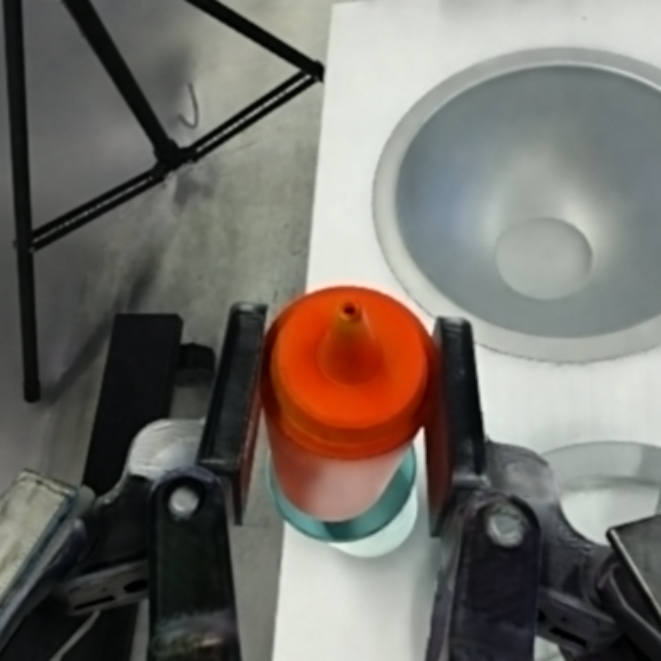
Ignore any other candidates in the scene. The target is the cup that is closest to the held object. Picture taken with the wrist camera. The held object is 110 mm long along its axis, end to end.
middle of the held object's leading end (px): (331, 461)
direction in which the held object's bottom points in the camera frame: [-0.04, 0.40, 0.92]
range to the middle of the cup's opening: 23.6 cm
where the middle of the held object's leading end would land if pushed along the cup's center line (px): (338, 471)
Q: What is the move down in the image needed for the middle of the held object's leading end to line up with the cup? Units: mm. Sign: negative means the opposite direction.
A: -2.3
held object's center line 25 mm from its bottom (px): (335, 441)
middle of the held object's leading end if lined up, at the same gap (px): (333, 454)
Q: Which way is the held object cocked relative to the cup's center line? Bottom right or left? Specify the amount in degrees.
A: 12° left
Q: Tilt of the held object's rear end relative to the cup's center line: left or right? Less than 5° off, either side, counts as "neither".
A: right
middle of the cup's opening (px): (339, 463)
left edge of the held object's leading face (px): (273, 461)
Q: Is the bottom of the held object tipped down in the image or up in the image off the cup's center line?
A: up
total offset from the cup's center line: 2.4 mm
